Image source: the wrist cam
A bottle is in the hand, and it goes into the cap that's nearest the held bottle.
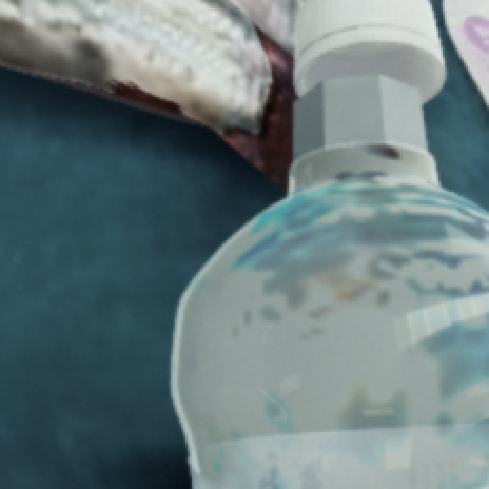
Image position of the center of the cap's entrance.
[370, 85]

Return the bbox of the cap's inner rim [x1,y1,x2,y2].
[300, 45, 439, 117]

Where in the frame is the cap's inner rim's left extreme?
[301, 91]

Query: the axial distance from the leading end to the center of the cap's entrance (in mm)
5.8 mm

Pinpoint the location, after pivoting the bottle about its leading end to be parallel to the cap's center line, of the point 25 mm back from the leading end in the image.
[368, 237]

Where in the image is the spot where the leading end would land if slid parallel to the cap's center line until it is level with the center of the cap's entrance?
[356, 82]

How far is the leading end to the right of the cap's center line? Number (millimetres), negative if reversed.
-2.6

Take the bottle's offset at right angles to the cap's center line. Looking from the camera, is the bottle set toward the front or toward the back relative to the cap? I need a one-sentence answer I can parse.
It is set toward the front.

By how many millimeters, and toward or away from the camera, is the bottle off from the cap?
1.7 mm toward the camera.

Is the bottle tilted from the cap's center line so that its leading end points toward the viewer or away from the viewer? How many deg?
Away, 0.6°

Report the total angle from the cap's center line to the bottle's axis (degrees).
0.9°
